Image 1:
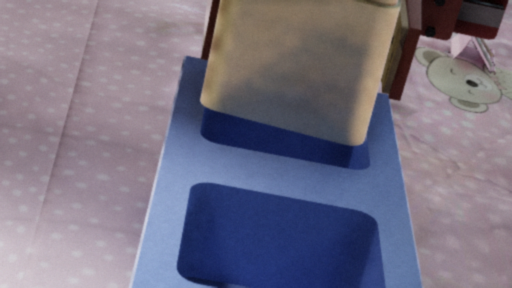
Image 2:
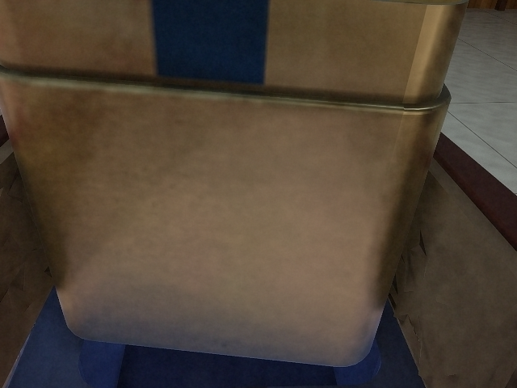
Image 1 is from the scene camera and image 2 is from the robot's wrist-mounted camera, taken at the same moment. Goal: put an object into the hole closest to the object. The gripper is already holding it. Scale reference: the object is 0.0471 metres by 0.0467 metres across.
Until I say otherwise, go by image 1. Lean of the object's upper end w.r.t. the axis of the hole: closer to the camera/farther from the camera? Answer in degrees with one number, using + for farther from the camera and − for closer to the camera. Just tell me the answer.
+1

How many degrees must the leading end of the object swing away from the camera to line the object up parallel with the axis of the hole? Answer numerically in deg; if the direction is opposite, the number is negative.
+1

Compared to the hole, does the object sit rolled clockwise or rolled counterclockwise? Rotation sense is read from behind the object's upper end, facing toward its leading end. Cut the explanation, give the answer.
Clockwise

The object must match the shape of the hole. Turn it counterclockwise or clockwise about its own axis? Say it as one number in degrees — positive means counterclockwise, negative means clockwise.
+8

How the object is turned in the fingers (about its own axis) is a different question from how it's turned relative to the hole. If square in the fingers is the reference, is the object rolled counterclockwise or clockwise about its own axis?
Clockwise

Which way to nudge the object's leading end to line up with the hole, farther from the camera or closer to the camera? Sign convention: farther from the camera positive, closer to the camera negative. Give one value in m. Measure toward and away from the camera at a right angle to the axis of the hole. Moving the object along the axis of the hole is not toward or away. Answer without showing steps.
0.0000

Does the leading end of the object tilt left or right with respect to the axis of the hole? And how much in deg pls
0°
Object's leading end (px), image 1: x=290, y=98
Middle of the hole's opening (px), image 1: x=286, y=120
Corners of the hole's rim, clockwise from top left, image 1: x=210, y=73, x=362, y=103, x=371, y=173, x=198, y=140
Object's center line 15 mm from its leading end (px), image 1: x=302, y=51
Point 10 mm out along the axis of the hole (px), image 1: x=293, y=89
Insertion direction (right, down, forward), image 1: [-0.19, 0.88, 0.43]
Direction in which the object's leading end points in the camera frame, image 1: [-0.20, 0.89, 0.41]
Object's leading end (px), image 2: x=233, y=246
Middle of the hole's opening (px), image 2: x=232, y=273
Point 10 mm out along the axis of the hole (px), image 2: x=233, y=234
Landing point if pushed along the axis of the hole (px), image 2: x=232, y=273
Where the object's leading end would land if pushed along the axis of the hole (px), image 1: x=286, y=120
